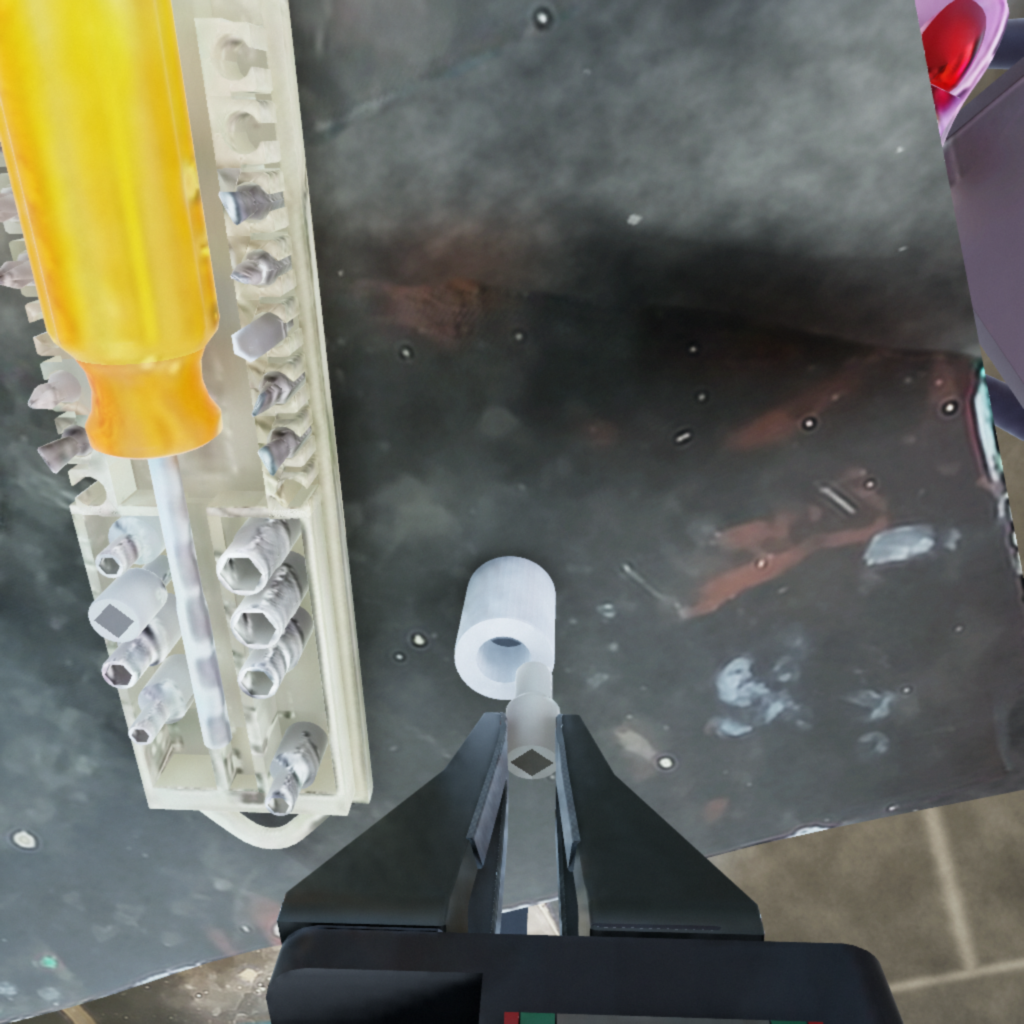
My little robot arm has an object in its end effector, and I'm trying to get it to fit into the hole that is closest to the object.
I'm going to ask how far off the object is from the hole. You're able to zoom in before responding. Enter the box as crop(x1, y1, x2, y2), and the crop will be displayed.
crop(410, 590, 610, 790)
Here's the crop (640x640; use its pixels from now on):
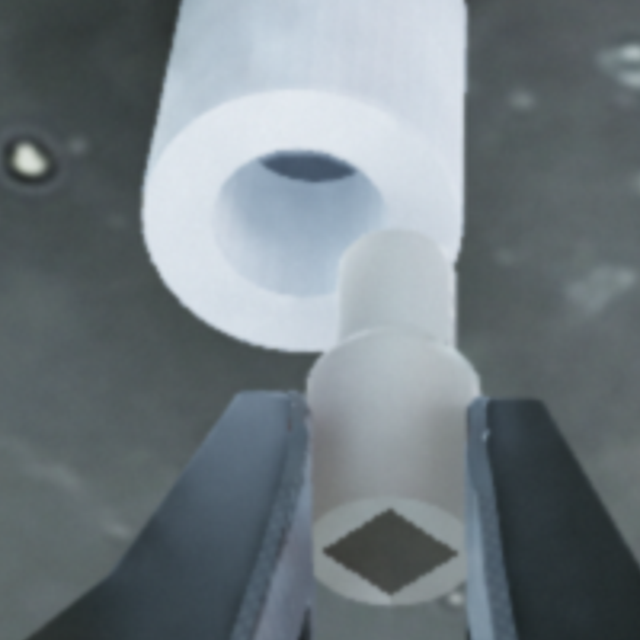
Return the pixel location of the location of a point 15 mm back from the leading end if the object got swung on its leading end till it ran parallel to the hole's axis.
[389, 400]
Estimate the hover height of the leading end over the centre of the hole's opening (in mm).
3.3
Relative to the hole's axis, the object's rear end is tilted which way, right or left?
Right
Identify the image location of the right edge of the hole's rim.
[390, 231]
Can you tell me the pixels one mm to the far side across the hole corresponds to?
11.2
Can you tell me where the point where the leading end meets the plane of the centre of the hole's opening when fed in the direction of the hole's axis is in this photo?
[398, 238]
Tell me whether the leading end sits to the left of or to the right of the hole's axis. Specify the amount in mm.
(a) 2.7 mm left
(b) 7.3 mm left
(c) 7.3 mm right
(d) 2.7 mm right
c
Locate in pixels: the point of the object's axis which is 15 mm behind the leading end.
[392, 430]
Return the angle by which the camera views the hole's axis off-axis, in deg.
35.7
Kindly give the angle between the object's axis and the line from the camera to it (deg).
47.1
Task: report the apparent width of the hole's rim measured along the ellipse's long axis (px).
179
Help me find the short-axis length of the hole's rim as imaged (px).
147
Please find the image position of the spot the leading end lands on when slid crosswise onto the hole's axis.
[297, 251]
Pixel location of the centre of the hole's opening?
[300, 224]
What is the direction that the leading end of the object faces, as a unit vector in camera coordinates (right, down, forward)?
[0.04, -0.59, 0.81]
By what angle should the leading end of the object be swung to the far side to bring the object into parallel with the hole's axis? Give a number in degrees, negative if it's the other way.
+10.6
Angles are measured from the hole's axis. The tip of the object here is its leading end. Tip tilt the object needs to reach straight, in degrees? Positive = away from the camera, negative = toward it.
+10.6°
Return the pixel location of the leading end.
[396, 266]
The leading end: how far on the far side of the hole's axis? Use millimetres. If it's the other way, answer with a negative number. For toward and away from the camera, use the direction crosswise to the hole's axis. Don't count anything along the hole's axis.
+0.6
